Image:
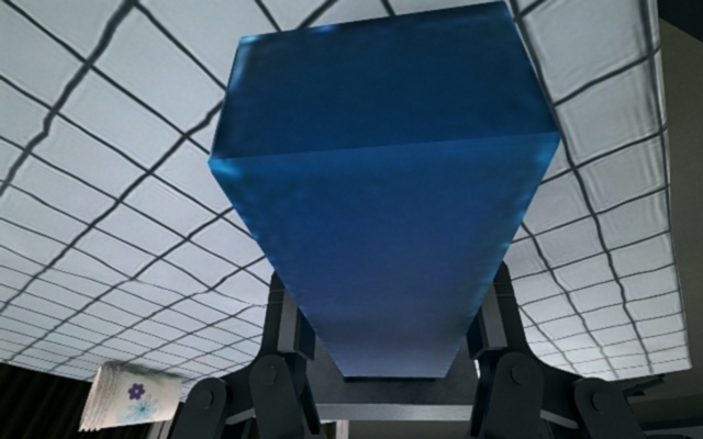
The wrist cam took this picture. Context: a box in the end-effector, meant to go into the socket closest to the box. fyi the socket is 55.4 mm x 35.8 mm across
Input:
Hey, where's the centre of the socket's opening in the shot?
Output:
[387, 350]

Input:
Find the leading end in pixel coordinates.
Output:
[391, 343]

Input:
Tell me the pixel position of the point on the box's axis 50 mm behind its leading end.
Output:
[388, 311]

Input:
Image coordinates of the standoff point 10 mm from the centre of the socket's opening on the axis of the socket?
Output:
[386, 344]

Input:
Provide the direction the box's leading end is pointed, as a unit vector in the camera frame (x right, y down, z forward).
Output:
[0.12, 0.58, 0.80]

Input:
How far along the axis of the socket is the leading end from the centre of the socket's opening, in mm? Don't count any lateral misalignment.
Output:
19.0 mm

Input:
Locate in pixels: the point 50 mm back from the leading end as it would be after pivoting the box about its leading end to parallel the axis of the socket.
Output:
[387, 300]

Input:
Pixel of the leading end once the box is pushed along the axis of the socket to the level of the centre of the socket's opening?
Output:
[392, 355]

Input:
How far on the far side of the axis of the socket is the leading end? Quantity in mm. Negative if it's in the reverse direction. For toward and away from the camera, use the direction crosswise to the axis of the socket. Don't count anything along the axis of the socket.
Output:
-3.2

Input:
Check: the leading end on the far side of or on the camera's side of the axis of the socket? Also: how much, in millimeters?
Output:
Camera's side, 3.2 mm

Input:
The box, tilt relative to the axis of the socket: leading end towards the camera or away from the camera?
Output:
Away
